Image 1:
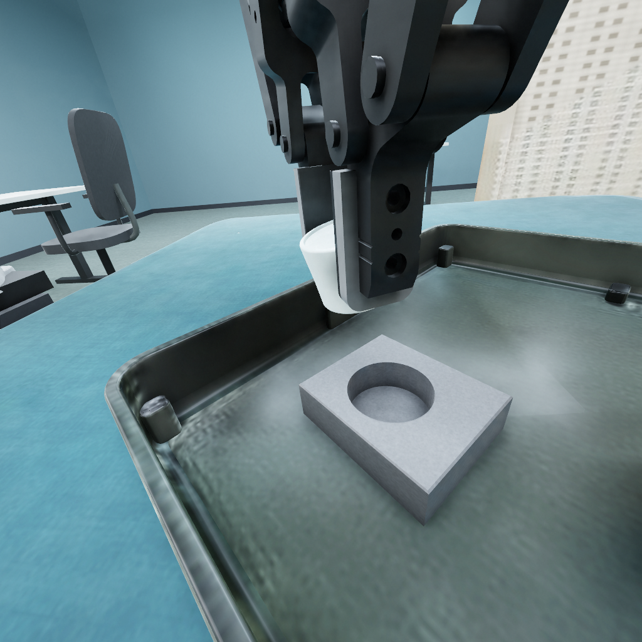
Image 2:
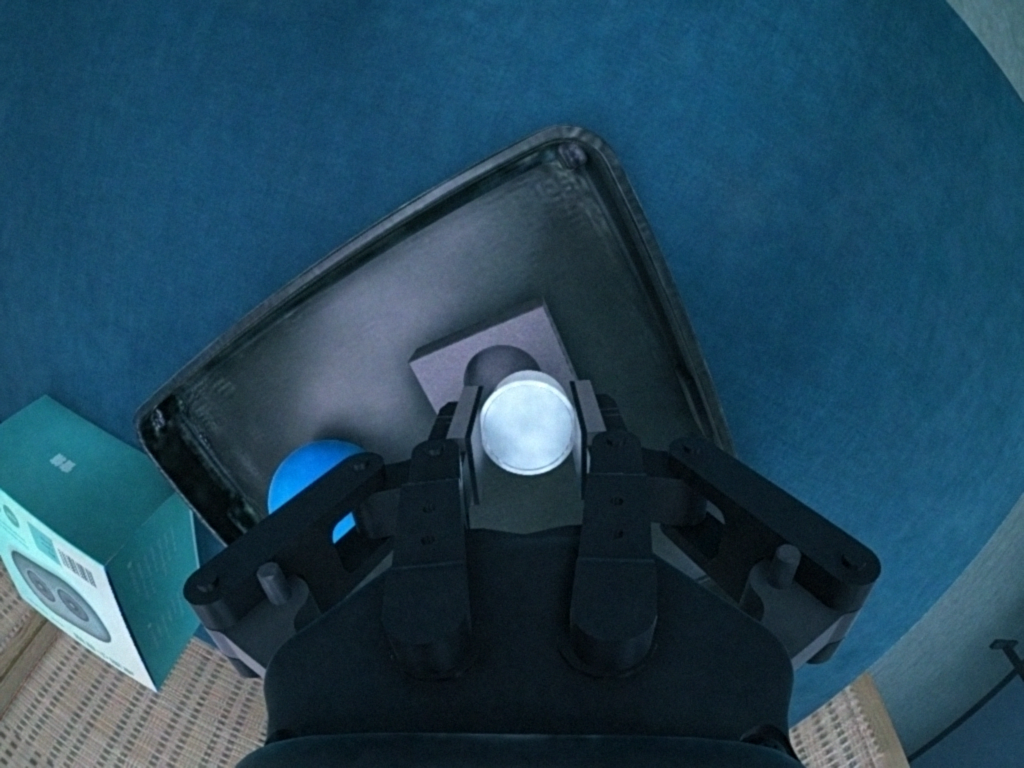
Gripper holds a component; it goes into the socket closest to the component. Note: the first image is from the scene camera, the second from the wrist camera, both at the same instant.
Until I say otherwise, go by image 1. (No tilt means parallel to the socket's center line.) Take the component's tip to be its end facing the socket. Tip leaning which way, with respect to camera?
Away from the camera.
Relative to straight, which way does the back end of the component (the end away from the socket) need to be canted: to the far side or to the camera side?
Far side
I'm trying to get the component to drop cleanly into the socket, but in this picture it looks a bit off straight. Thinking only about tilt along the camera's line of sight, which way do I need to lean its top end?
Away from the camera
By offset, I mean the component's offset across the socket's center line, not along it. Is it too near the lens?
No
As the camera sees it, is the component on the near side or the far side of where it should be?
the far side
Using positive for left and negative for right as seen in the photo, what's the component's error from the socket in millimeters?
+11.5 mm
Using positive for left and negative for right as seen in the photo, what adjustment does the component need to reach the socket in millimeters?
-11.5 mm
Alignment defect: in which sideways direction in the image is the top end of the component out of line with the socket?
Left
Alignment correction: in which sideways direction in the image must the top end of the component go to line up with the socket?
Right
